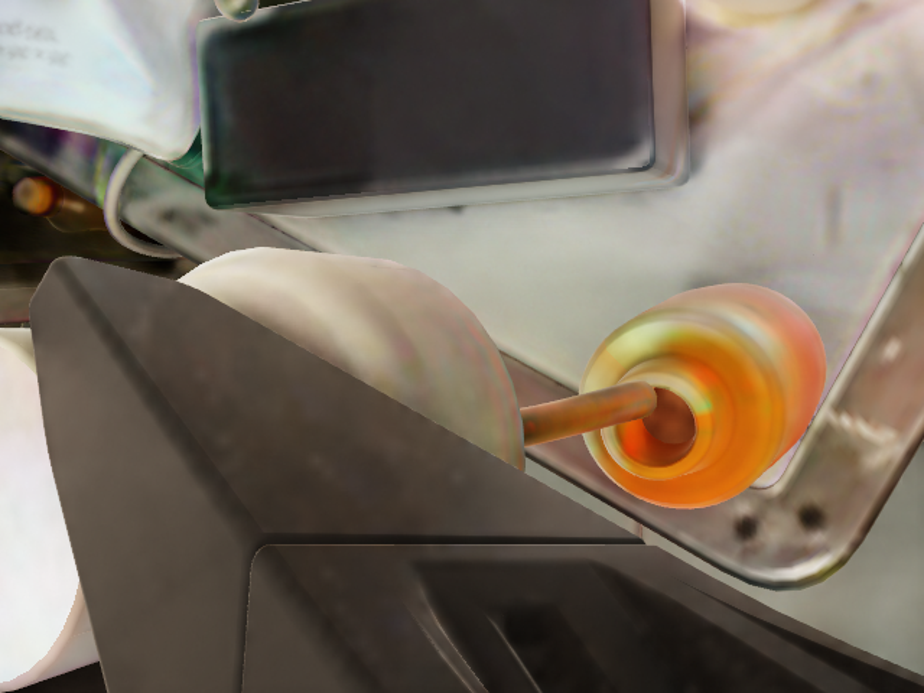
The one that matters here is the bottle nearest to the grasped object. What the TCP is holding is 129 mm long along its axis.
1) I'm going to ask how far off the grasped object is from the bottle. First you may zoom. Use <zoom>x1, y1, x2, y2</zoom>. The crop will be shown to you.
<zoom>530, 320, 750, 540</zoom>
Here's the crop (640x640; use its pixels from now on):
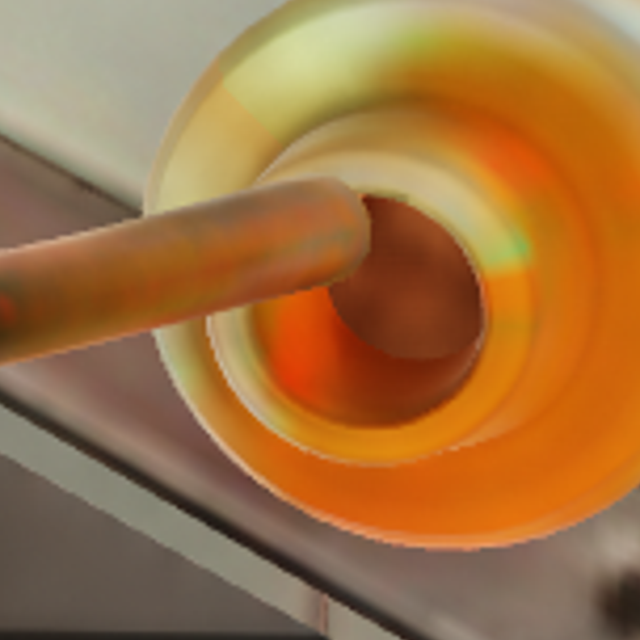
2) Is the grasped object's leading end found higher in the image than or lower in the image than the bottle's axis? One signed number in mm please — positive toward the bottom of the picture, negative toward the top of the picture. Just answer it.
-5
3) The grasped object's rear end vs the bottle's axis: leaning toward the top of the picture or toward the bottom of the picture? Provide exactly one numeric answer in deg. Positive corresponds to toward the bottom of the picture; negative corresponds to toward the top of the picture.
-5
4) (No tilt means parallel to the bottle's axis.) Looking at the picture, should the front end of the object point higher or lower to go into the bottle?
higher
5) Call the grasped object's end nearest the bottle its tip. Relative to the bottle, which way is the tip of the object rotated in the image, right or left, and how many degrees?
Right, 5 degrees
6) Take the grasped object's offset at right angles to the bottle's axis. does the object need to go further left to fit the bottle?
no
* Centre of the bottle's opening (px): (363, 308)
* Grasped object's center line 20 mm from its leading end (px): (202, 247)
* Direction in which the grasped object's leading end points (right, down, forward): [0.49, 0.00, 0.87]
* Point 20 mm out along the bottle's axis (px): (281, 369)
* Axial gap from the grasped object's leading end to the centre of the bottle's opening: 4 mm
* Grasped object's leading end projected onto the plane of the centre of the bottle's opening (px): (336, 220)
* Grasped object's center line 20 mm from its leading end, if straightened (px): (234, 280)
